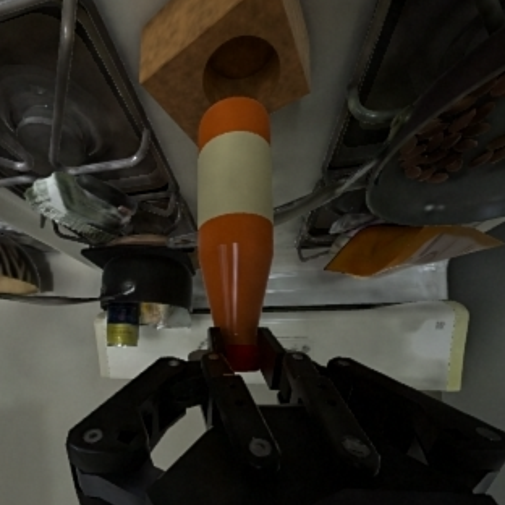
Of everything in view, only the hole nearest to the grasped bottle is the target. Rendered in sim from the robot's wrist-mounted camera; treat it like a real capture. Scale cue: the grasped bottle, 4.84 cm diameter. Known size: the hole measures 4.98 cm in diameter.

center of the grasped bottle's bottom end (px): (233, 127)
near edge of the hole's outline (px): (241, 35)
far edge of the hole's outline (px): (240, 114)
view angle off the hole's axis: 43 degrees
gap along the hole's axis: 23.7 mm
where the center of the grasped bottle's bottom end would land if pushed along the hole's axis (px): (233, 94)
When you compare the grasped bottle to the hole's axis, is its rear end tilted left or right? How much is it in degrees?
right, 1 degree
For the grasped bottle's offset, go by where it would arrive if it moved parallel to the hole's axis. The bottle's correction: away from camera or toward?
Toward the camera.
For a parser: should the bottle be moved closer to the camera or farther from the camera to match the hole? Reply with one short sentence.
It should be moved closer to the camera.
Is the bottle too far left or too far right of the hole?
left
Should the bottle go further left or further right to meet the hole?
right
